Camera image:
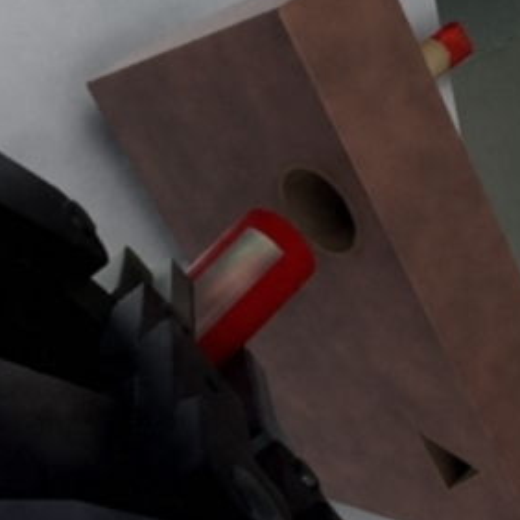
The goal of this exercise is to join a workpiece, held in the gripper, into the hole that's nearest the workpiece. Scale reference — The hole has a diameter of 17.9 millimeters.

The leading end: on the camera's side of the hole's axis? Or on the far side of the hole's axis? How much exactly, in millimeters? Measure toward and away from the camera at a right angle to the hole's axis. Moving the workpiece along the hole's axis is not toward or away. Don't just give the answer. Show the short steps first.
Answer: Leading end at [280, 243], hole at [318, 211]
Gap along the axis ≈ 11.6 mm
Pushed straight in, it lands at [324, 208]
Its miss has a component of 6.6 px towards the camera
Scale that way ≈ 2.93 px/mm
Offset = 6.6 / 2.93 = 2.3 mm
=> camera's side, 2.3 mm
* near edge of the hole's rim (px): [340, 194]
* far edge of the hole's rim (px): [298, 226]
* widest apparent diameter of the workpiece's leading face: 91 px
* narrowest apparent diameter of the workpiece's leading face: 42 px
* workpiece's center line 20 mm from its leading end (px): [206, 317]
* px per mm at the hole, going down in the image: 5.5
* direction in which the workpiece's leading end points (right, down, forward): [0.66, -0.67, 0.34]
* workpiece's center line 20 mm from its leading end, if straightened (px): [198, 307]
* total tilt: 6°
